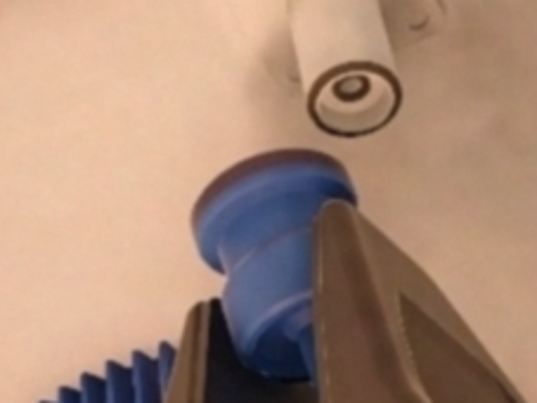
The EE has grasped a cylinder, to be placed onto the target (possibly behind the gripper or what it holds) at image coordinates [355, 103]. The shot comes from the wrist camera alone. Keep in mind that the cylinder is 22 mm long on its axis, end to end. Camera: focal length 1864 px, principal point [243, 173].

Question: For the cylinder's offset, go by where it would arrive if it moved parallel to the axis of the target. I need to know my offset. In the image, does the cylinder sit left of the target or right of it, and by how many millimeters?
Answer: Left of it, 9.1 mm
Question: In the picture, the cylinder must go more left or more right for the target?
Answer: More right
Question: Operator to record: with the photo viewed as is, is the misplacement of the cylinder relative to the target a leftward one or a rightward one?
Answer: Leftward
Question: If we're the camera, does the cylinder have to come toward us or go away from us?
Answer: toward us
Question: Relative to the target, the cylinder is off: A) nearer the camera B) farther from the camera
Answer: B
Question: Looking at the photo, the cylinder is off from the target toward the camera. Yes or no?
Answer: No
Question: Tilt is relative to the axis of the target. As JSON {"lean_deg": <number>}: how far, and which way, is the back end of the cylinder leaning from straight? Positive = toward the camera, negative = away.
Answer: {"lean_deg": -11}
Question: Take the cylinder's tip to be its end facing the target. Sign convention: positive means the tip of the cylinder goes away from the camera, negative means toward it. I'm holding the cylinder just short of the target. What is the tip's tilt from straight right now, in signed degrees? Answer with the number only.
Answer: -11
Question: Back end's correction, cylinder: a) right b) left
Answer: b
